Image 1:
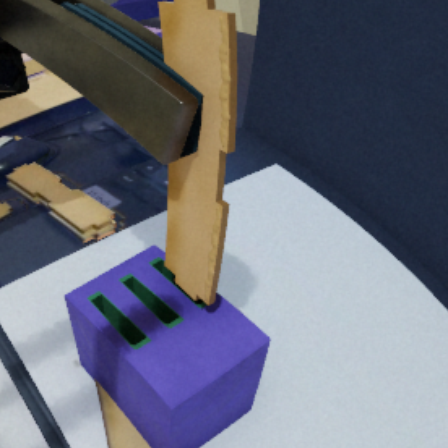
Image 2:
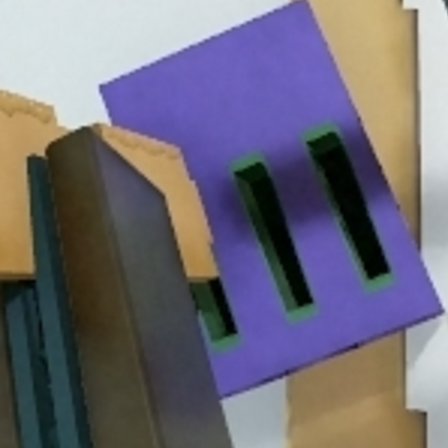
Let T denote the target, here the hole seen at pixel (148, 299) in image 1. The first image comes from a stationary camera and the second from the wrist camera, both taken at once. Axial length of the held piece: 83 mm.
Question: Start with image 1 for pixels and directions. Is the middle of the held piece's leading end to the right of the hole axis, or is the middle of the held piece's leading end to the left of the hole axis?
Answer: right
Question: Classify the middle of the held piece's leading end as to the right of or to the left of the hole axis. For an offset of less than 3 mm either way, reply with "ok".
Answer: right
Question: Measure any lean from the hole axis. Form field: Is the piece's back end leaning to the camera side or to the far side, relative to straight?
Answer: The back end leans 4° to the far side.
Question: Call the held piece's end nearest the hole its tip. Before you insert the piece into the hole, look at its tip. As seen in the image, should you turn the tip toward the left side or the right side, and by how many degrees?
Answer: The right side, 6 degrees
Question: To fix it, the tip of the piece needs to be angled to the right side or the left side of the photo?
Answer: It needs to be angled to the right side.
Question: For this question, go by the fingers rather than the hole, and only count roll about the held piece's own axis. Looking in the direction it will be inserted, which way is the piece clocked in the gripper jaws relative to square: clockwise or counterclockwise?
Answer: Clockwise
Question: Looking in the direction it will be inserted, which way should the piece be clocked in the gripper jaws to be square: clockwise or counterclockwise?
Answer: Counterclockwise
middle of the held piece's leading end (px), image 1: (188, 289)
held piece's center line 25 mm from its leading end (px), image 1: (195, 218)
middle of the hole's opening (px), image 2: (275, 234)
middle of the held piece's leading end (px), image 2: (197, 214)
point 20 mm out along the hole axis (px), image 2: (254, 224)
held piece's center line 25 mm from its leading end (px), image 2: (139, 204)
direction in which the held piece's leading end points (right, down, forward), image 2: [0.35, 0.24, 0.90]
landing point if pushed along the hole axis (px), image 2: (201, 216)
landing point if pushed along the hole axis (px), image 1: (187, 297)
